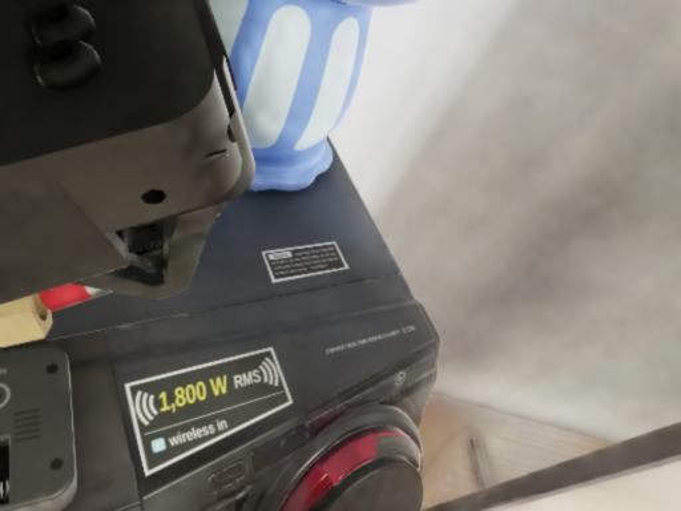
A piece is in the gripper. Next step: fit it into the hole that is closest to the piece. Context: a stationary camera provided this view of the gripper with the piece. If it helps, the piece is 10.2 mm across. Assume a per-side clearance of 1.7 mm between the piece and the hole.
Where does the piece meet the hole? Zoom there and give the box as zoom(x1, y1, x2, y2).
zoom(0, 240, 140, 380)
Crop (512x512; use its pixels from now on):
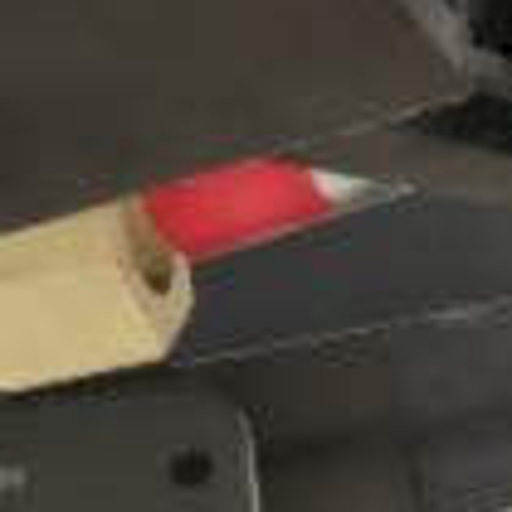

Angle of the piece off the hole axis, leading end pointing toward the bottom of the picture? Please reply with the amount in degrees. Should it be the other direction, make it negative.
7

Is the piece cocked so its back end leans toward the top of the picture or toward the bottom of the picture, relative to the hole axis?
Up

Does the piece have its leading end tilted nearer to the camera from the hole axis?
No

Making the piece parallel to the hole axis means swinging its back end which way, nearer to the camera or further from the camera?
Further

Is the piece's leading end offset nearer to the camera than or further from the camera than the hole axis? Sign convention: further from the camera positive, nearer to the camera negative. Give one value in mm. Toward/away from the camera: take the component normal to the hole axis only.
0.6

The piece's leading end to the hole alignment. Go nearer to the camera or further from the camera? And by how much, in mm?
0.6 mm nearer

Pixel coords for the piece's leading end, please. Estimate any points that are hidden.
(157, 206)

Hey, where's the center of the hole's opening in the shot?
(145, 212)

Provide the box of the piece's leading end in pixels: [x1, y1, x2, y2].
[119, 148, 194, 264]

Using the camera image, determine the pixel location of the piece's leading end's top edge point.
(136, 148)

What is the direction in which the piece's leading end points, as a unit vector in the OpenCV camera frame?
[-0.94, 0.32, -0.11]

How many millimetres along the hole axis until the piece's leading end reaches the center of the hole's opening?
0.8 mm

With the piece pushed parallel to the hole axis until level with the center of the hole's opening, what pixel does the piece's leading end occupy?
(146, 208)
